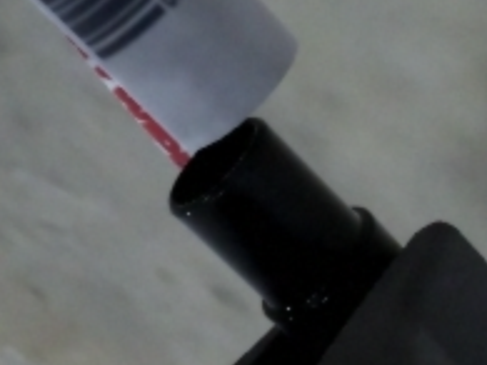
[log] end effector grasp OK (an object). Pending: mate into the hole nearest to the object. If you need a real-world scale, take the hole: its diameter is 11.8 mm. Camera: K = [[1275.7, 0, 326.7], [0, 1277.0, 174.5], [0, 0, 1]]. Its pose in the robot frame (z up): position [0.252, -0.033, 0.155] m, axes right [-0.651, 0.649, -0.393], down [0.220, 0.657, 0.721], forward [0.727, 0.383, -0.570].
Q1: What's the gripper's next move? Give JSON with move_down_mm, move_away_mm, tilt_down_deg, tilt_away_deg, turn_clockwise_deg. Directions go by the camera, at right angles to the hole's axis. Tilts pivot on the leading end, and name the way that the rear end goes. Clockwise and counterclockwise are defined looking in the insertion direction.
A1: {"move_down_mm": -6.1, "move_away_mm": -0.2, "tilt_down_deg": 0, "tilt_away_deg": -1, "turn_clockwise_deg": 0}

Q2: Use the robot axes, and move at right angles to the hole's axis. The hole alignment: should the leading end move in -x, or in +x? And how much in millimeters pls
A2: -x, 3.8 mm

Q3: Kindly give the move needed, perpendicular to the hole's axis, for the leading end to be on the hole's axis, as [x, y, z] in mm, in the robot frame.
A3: [-3.8, 0.0, -4.8]

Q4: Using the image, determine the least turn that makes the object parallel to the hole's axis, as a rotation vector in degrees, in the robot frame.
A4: [0, 0, 0]

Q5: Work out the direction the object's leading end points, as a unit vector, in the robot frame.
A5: [-0.01, -1.00, 0.00]
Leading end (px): (212,161)
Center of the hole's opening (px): (240,91)
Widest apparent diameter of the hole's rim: 135 px
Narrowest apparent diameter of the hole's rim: 40 px
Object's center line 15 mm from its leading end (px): (321,267)
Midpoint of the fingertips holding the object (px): (412,298)
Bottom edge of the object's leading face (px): (166,208)
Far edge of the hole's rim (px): (225,79)
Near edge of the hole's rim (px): (256,105)
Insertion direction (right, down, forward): [-0.65, -0.66, -0.38]
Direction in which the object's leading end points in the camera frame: [-0.65, -0.66, -0.39]
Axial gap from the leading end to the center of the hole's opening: 2.9 mm
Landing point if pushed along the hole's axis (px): (190,140)
